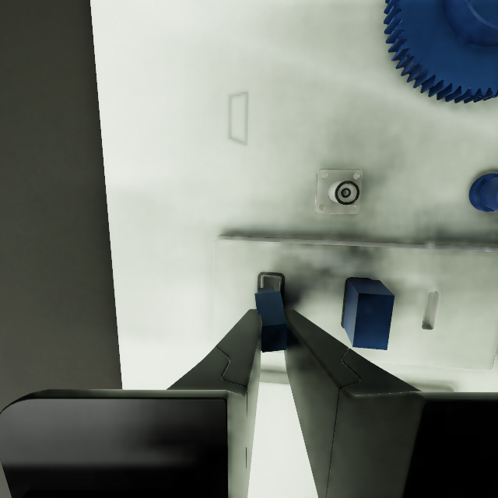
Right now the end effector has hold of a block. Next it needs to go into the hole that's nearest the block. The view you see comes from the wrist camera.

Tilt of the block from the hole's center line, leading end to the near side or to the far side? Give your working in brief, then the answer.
If it were straight, the block would be seen about 24° from end-on
It's seen about 23° from end-on
Its back end leans 24 - 23 = 1° to the near side, so its leading end points to the far side
Answer: Far side
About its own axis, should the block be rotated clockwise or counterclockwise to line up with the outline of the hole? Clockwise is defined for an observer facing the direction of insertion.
Clockwise
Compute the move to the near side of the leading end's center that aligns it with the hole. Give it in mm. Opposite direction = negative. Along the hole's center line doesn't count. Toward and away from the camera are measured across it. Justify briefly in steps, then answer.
Leading end at (268, 307), hole at (270, 298)
Gap along the axis ≈ 1.0 mm
Pushed straight in, it lands at (268, 306)
Its miss has a component of 8.3 px to the far side
Scale that way ≈ 2.2 px/mm
Offset = 8.3 / 2.2 = 3.8 mm
Answer: 3.8
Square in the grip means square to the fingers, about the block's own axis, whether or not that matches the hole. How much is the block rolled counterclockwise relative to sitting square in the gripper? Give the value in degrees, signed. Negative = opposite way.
7
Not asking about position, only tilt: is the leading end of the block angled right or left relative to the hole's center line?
Left
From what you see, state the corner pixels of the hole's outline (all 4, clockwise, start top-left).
(262, 276), (280, 277), (278, 320), (260, 319)
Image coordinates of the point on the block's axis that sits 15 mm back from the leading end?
(271, 323)
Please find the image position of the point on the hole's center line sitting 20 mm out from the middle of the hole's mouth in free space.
(268, 320)
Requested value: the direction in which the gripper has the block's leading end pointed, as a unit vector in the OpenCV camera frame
[-0.01, -0.20, 0.98]
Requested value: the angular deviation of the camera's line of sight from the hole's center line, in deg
22
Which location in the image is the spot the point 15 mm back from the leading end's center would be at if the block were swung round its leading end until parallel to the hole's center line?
(266, 324)
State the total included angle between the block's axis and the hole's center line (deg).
7
